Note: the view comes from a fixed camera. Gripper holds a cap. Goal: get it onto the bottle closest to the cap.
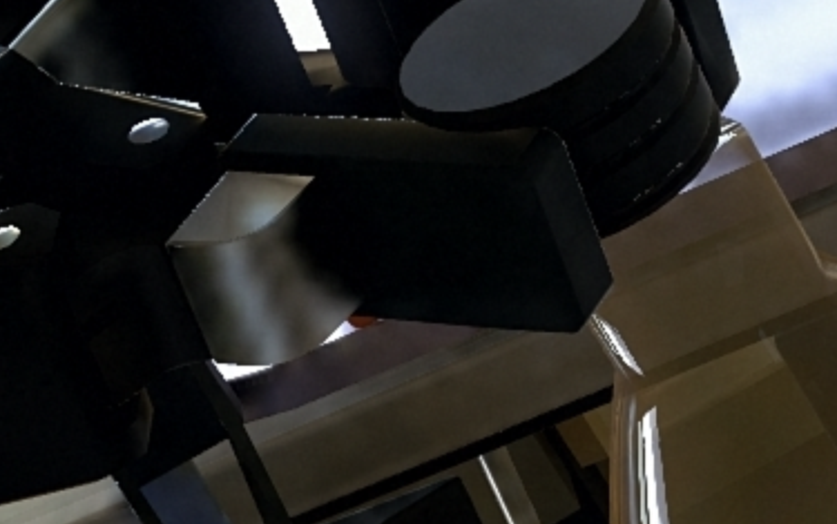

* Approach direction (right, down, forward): [0.44, 0.79, 0.43]
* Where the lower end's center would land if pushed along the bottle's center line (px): (612, 202)
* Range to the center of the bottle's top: 34.0 cm
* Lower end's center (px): (591, 169)
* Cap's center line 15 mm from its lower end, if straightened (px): (523, 57)
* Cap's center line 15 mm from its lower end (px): (535, 54)
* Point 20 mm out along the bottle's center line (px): (554, 41)
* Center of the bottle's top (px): (644, 190)
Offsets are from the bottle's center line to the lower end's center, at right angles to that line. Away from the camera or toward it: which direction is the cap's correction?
Toward the camera.
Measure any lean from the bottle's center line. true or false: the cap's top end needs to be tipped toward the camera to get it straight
false
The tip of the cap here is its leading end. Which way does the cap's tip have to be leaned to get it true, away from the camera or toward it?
Toward
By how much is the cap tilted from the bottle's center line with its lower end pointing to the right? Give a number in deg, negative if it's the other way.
-4
